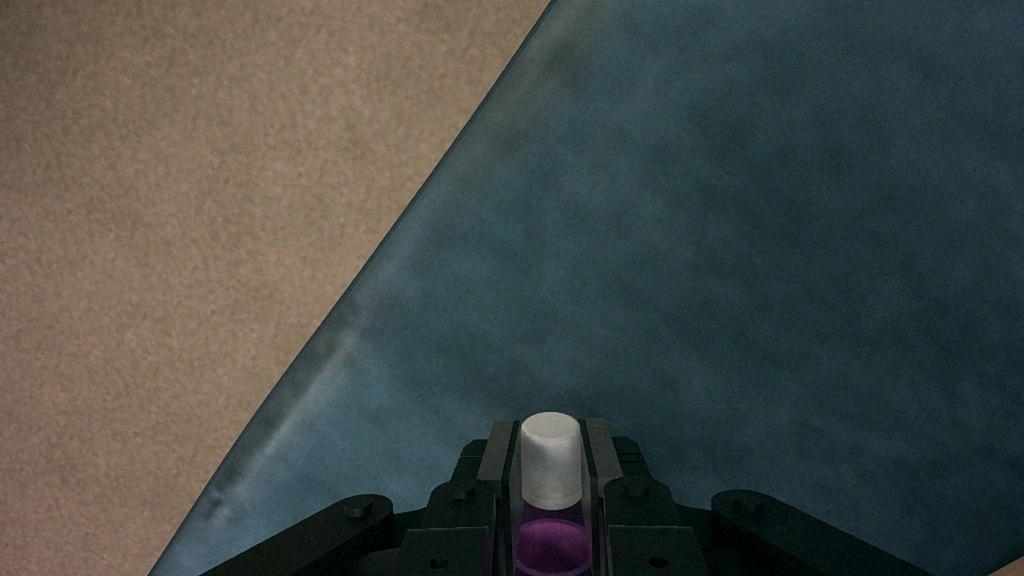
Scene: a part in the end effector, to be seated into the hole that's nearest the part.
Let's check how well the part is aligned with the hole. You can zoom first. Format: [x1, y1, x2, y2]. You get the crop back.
[410, 326, 660, 576]
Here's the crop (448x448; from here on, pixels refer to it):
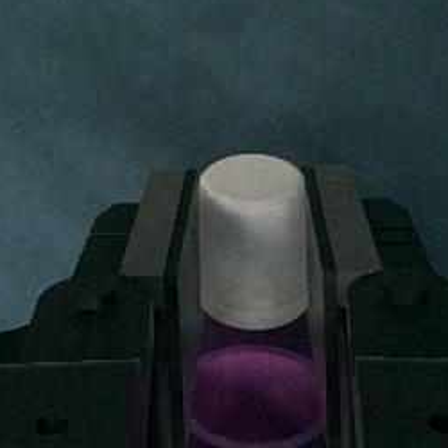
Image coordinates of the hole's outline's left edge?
(183,393)
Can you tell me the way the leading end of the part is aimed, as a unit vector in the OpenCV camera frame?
[0.03, 0.95, 0.30]
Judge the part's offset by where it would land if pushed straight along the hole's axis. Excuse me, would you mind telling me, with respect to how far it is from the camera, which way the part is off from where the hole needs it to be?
Too far from the camera
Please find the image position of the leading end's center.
(254,292)
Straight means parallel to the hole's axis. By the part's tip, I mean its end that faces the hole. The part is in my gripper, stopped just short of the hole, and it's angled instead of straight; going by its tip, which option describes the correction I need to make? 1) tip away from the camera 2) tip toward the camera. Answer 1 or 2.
2
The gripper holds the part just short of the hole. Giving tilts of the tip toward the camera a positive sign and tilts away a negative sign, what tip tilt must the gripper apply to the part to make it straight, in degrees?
+5°
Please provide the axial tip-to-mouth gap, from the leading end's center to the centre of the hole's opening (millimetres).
13.9
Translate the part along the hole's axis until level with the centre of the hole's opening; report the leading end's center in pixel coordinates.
(254,379)
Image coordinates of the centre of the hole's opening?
(254,394)
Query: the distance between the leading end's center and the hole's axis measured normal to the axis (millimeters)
3.5
